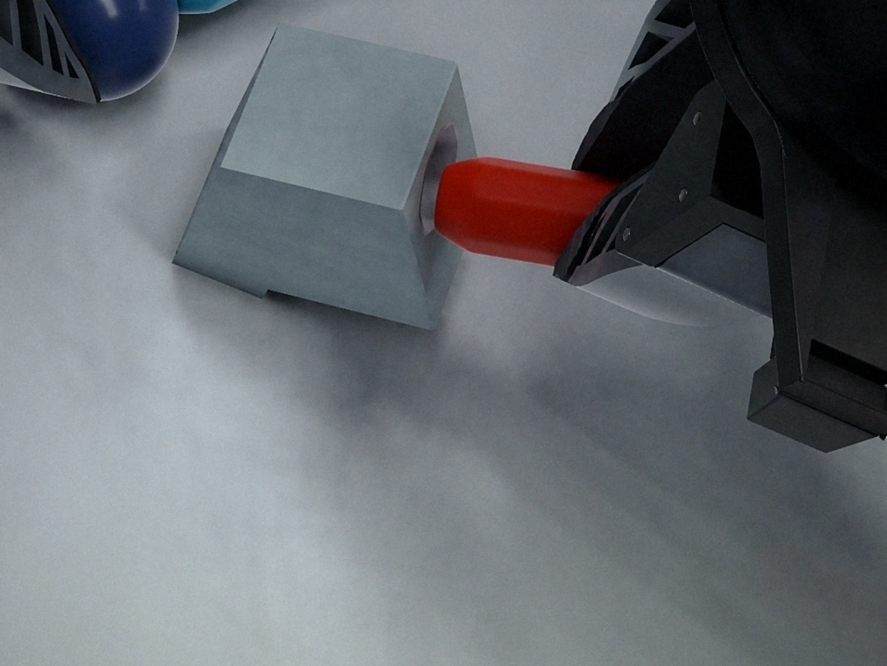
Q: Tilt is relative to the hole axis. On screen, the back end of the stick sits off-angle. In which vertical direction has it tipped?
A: Up

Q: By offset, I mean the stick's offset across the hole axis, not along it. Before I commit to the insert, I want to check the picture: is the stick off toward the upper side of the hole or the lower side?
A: It's off toward the lower side in the picture.

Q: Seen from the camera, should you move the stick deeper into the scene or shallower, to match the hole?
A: Deeper

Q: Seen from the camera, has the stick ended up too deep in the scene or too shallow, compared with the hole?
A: Too shallow

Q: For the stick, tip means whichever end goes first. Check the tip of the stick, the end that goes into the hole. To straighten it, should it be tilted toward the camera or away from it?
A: Away from it

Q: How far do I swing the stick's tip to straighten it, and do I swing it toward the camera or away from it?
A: 7°, away from the camera

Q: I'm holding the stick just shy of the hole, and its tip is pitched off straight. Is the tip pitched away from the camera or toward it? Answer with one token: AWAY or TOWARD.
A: TOWARD
